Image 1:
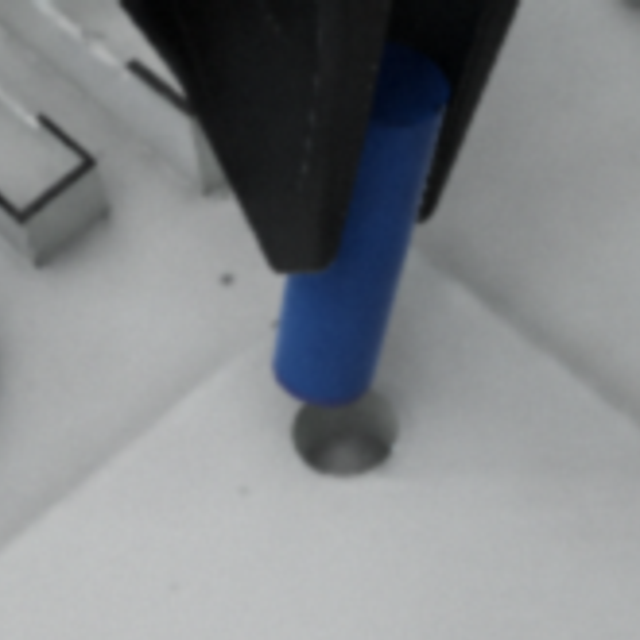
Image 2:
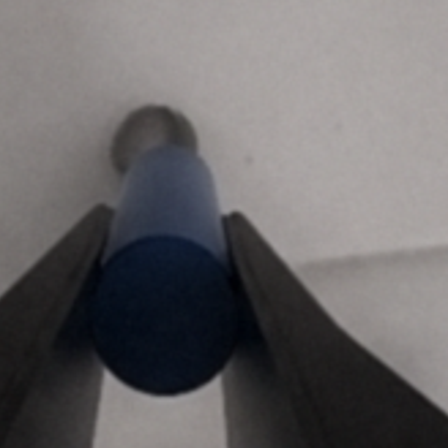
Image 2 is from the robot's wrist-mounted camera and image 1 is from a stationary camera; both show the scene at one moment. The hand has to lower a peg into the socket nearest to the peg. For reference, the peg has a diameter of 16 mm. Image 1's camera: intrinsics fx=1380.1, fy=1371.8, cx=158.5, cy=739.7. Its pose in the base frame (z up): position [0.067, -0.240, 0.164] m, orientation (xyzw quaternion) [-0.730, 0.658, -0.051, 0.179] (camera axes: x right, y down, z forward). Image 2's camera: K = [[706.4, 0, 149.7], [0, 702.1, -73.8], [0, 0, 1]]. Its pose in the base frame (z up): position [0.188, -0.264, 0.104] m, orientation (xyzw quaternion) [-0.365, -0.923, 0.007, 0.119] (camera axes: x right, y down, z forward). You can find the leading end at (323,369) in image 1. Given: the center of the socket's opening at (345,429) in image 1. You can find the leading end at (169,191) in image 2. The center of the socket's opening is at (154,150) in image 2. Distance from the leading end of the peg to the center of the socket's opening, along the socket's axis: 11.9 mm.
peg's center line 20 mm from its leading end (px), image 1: (344,269)
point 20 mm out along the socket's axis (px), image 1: (340,356)
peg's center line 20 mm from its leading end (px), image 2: (167,227)
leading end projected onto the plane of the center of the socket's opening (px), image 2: (154,174)
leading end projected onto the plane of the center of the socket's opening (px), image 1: (327,412)
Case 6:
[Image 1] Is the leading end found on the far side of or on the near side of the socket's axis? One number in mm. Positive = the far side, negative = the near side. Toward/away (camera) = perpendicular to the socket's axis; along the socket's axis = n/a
+4
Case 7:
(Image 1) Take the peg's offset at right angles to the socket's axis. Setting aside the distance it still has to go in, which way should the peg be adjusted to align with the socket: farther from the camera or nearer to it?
Nearer
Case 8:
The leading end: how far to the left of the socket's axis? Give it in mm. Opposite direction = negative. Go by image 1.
+3
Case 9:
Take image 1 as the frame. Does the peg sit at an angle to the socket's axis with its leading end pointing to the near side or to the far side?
near side
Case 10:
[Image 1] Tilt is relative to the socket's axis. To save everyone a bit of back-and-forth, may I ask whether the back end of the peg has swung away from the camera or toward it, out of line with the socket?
Away
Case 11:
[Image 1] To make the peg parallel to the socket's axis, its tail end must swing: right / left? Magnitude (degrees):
12° left
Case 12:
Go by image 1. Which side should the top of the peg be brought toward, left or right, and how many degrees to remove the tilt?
Left, 12°
